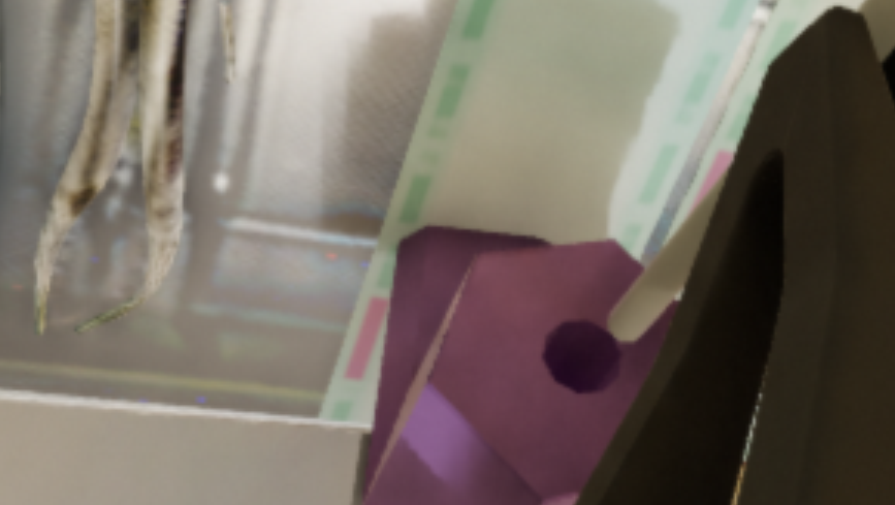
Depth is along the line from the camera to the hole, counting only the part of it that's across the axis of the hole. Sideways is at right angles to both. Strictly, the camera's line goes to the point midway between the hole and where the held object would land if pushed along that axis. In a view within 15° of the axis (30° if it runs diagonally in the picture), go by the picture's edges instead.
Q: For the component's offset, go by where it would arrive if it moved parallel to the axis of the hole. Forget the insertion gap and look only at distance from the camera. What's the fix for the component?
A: Move it toward the camera.
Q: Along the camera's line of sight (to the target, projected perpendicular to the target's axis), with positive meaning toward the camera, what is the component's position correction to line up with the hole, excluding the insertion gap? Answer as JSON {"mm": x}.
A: {"mm": 4.1}
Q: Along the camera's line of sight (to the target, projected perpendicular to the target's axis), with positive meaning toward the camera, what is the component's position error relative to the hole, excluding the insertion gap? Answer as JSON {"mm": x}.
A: {"mm": -4.1}
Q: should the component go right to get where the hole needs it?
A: no
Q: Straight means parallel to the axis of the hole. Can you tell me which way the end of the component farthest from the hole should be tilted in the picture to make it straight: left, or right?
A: Left
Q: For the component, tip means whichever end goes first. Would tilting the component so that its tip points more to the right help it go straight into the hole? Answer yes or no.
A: yes
